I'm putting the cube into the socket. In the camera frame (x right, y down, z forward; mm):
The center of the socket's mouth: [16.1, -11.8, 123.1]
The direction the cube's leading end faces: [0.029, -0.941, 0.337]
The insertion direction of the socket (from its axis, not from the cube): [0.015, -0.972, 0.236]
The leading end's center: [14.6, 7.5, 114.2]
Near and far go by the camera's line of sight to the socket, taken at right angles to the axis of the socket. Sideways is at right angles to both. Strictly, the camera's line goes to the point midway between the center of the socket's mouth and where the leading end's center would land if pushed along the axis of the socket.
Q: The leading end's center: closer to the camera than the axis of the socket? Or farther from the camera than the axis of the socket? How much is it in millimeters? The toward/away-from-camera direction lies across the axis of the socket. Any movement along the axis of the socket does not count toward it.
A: 4 mm closer
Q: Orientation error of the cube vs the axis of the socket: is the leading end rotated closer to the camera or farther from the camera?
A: Farther
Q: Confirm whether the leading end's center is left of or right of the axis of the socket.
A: Left
